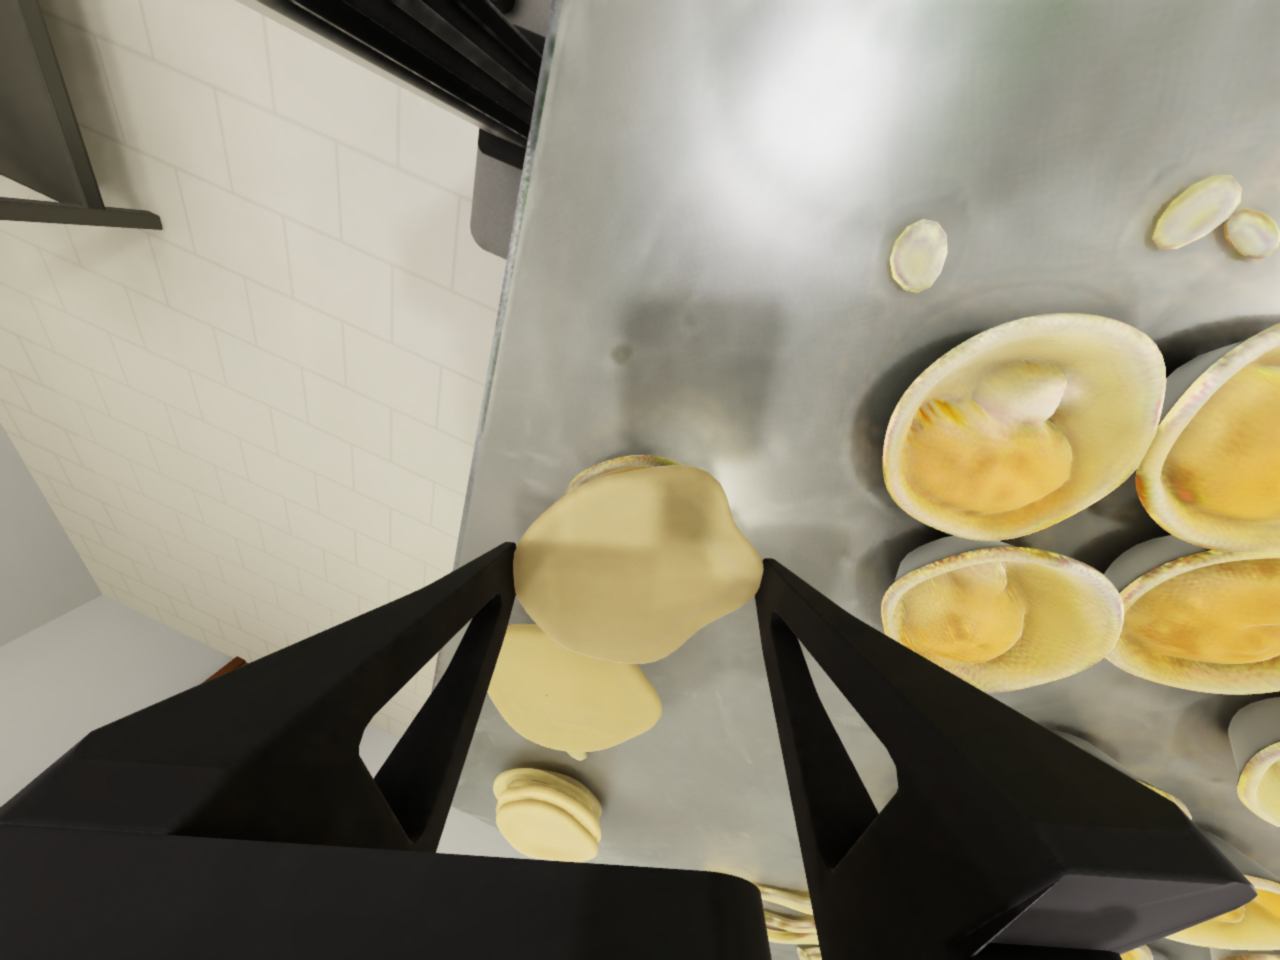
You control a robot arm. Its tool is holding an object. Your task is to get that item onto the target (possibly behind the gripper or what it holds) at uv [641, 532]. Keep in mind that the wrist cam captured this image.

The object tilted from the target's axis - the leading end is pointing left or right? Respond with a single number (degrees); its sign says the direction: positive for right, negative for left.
-11

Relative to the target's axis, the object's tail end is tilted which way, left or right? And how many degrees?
11° right

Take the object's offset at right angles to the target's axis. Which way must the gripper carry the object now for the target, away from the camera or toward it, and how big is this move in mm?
Toward the camera, 1 mm.

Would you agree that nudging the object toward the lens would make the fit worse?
No
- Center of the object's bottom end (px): (644, 558)
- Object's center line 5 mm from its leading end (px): (643, 569)
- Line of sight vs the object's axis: 40°
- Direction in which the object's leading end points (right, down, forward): [0.03, -0.48, 0.87]
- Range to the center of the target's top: 12.3 cm
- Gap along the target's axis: 9 mm
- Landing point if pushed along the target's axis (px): (650, 539)
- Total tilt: 12°
